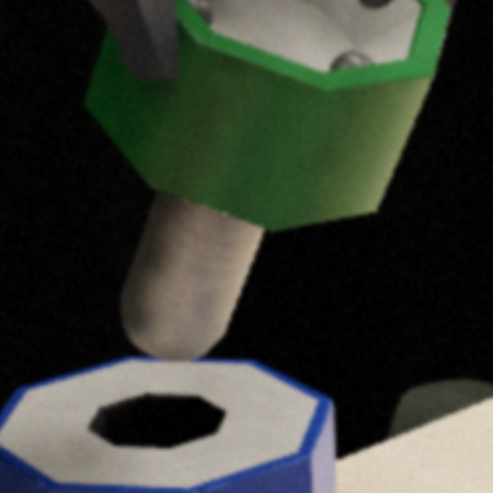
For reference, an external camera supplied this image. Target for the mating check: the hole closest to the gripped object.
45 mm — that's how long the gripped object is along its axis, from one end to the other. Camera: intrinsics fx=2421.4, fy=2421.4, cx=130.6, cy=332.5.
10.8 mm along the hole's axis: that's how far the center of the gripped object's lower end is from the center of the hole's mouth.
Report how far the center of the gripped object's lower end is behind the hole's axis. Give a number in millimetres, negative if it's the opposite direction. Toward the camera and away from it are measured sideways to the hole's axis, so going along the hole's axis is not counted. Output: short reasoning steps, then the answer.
Leading end at (166, 332), hole at (157, 420)
Gap along the axis ≈ 10.8 mm
Pushed straight in, it lands at (172, 425)
Its miss has a component of 6.2 px toward the viewer
Scale that way ≈ 3.72 px/mm
Offset = 6.2 / 3.72 = 1.7 mm
Answer: -1.7
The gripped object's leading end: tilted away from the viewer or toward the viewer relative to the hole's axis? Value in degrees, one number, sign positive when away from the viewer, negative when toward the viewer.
+21
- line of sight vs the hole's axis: 66°
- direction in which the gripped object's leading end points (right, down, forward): [-0.26, 0.72, 0.64]
